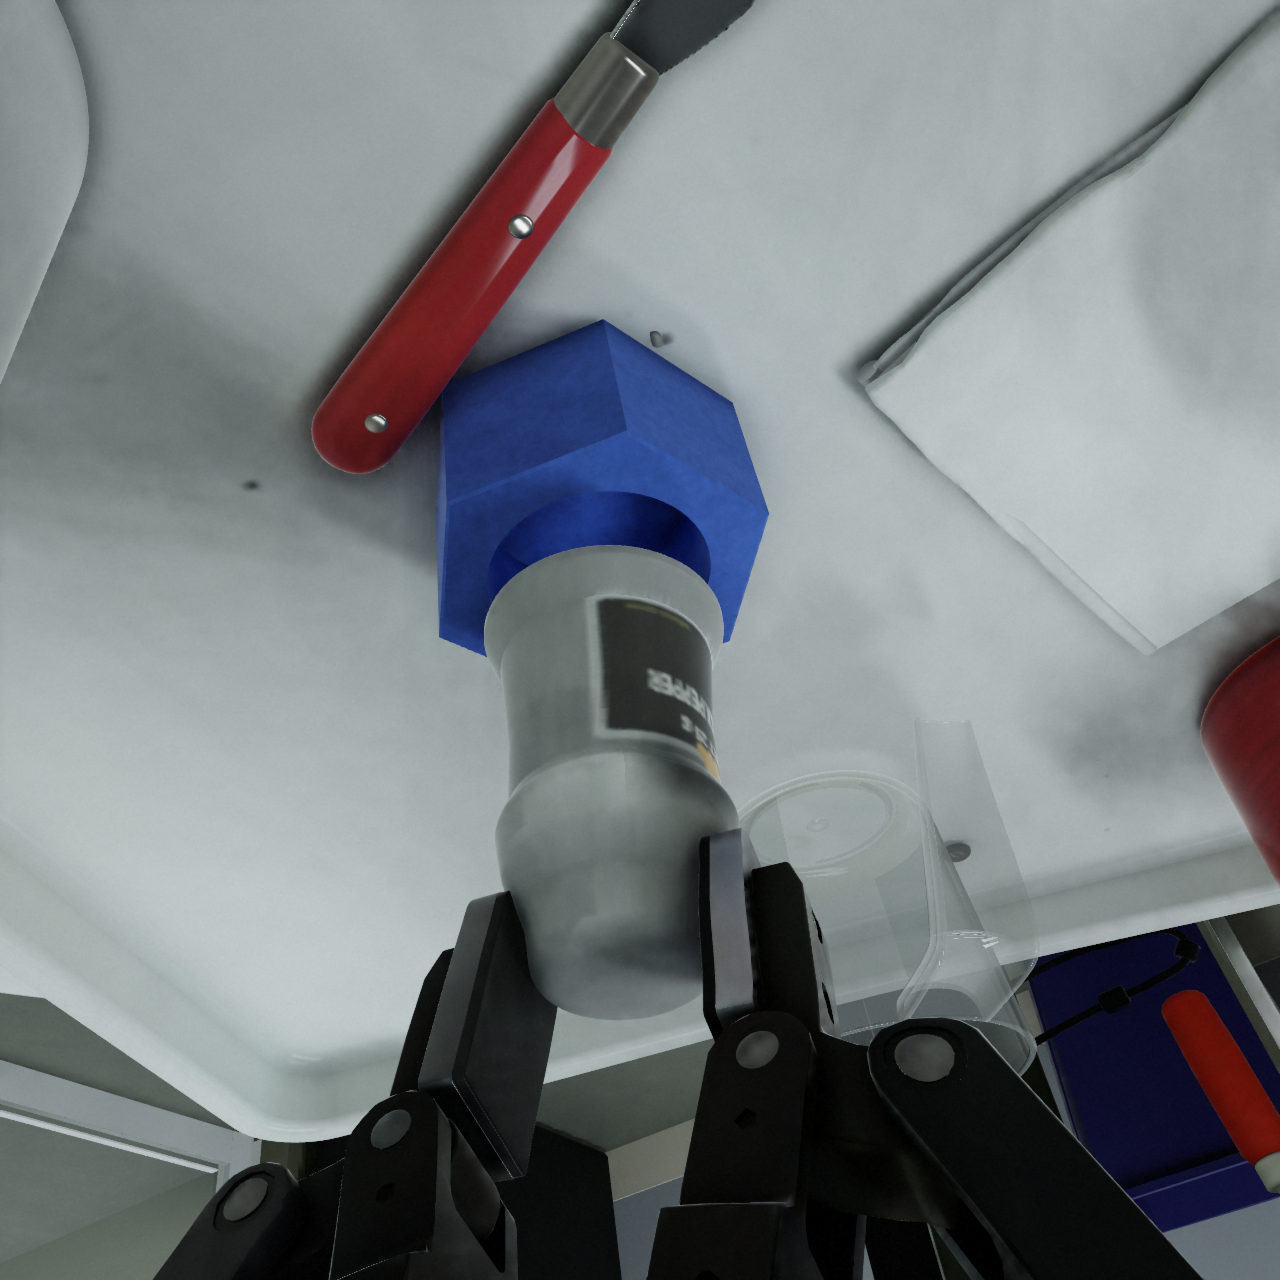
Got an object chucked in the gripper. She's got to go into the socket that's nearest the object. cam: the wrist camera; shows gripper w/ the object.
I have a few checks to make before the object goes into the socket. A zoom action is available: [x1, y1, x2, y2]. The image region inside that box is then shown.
[250, 360, 1040, 1150]
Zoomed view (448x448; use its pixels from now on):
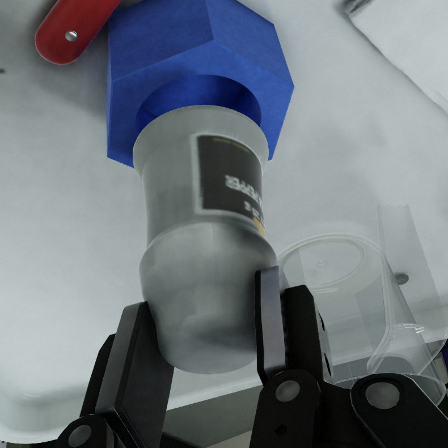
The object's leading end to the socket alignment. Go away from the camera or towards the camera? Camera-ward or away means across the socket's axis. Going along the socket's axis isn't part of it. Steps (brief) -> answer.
Leading end at (200,153), socket at (198,124)
Gap along the axis ≈ 18.8 mm
Pushed straight in, it lands at (194,114)
Its miss has a component of 9.9 px towards the camera
Scale that way ≈ 2.07 px/mm
Offset = 9.9 / 2.07 = 4.8 mm
=> Away
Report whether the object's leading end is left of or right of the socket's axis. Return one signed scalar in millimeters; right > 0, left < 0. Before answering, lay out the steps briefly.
Leading end at (200,153), socket at (198,124)
Gap along the axis ≈ 18.8 mm
Pushed straight in, it lands at (194,114)
Its miss has a component of 2.5 px left
Scale that way ≈ 2.86 px/mm
Offset = 2.5 / 2.86 = 0.9 mm
=> -0.9
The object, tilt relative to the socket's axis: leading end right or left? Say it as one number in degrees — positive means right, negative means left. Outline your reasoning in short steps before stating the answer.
Leading end at (200,153)
50 mm back along its center line: (209,284)
If it were straight, that would be at (221,283)
The difference has a component of 12.3 px left
At about 3.62 px/mm, that's 12.3 / 3.62 = 3.4 mm
Its back end leans asin(3.4 / 50) = 4° that way, so its leading end points right
=> 4
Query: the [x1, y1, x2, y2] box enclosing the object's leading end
[132, 103, 267, 196]
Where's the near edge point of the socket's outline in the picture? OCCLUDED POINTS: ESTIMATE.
(190,75)
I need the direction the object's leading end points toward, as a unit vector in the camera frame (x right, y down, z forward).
[-0.07, -0.73, 0.68]
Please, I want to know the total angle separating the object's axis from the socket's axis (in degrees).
4 deg
